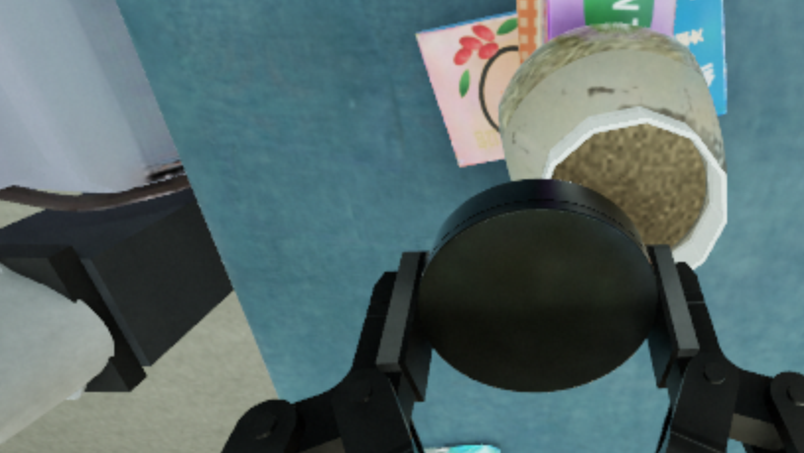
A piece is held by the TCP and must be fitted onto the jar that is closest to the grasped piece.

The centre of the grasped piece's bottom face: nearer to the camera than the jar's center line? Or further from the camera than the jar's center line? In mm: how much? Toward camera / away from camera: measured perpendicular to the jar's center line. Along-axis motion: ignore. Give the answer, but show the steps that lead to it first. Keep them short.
Leading end at (540, 277), jar at (632, 216)
Gap along the axis ≈ 7.1 mm
Pushed straight on, it lands at (540, 264)
Its miss has a component of 37.5 px further from the camera
Scale that way ≈ 2.85 px/mm
Offset = 37.5 / 2.85 = 13.2 mm
Answer: Further, 13.2 mm
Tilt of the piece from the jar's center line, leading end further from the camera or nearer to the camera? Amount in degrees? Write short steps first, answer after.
Leading end at (540, 277)
10 mm back along its center line: (540, 298)
If it were straight, that would be at (538, 296)
The difference has a component of 2.1 px further from the camera
At about 2.91 px/mm, that's 2.1 / 2.91 = 0.7 mm
Its rear end leans asin(0.7 / 10) = 4° that way, so its leading end points nearer to the camera
Answer: Nearer, 4 deg
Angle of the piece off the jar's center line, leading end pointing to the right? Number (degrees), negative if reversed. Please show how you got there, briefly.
Leading end at (540, 277)
10 mm back along its center line: (540, 298)
If it were straight, that would be at (538, 296)
The difference has a component of 1.6 px to the right
At about 3.52 px/mm, that's 1.6 / 3.52 = 0.5 mm
Its rear end leans asin(0.5 / 10) = 3° that way, so its leading end points to the left
Answer: -3
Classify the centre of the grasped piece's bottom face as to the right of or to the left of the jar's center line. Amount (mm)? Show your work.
Leading end at (540, 277), jar at (632, 216)
Gap along the axis ≈ 7.1 mm
Pushed straight on, it lands at (540, 264)
Its miss has a component of 96.7 px to the left
Scale that way ≈ 3.25 px/mm
Offset = 96.7 / 3.25 = 29.8 mm
Answer: Left, 29.8 mm
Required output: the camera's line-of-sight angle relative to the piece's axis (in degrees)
37 deg
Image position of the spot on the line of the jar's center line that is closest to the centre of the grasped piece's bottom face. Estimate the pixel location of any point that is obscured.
(636, 227)
